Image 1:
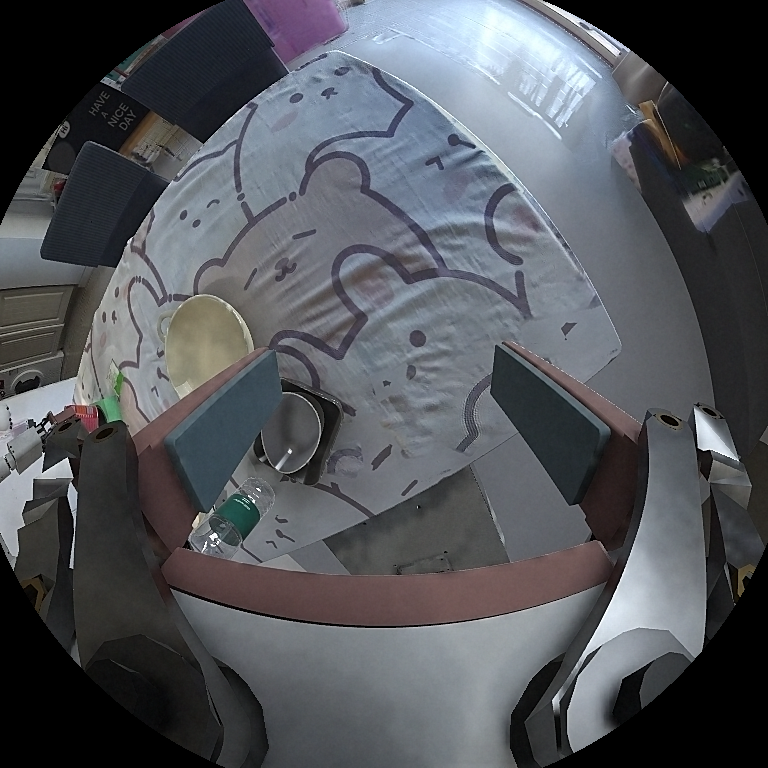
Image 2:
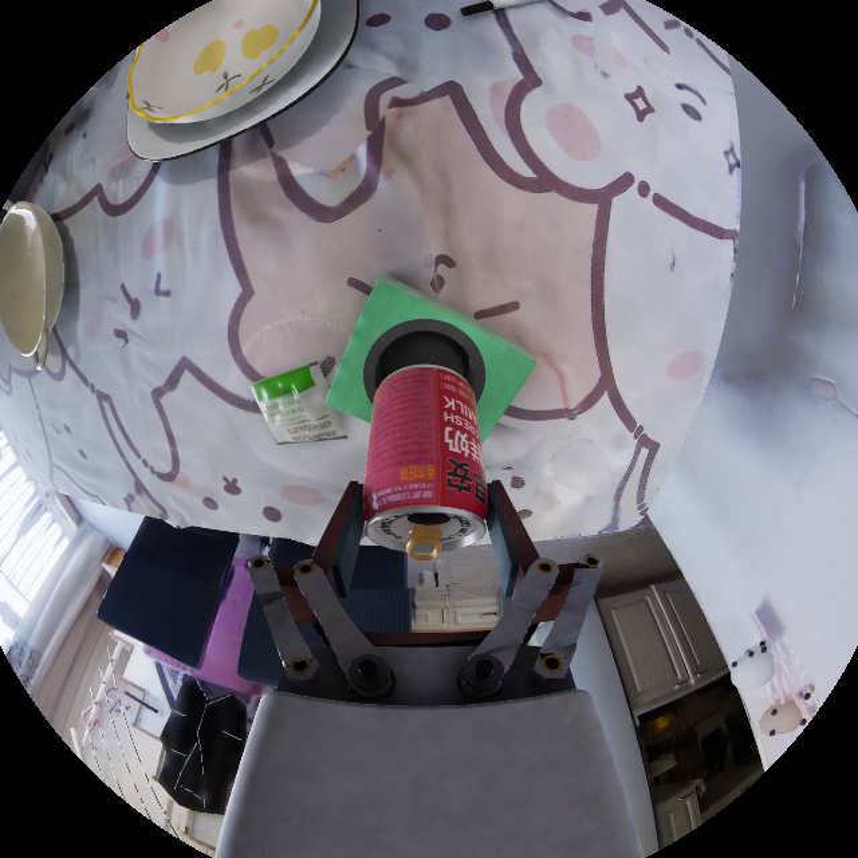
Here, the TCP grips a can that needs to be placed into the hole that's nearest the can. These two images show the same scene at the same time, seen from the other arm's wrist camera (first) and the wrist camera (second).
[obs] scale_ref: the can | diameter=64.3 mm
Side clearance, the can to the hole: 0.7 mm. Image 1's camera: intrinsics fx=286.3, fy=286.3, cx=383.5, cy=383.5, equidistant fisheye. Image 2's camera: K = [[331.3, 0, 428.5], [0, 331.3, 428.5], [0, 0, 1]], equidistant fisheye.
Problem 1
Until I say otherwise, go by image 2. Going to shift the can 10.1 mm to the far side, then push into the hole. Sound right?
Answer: Not yet. That move goes the wrong way. Tilt the can's rear end 20° to the near side, pivoting on its leading end. Move the can 10.1 mm to the near side. Then push it straight in.
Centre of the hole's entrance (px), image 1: [101, 420]
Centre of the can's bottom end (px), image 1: [95, 419]
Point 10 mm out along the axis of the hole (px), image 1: [98, 422]
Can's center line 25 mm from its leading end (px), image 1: [87, 419]
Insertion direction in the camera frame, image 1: [0.14, -0.23, 0.96]
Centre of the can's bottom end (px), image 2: [424, 401]
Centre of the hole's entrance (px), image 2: [424, 379]
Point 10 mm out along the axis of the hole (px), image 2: [424, 385]
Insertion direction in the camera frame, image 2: [-0.02, -0.52, 0.86]
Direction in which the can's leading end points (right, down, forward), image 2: [-0.01, -0.78, 0.62]
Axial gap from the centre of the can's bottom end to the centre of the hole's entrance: 12.6 mm
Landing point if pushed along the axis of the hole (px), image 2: [424, 392]
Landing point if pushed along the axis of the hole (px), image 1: [99, 417]
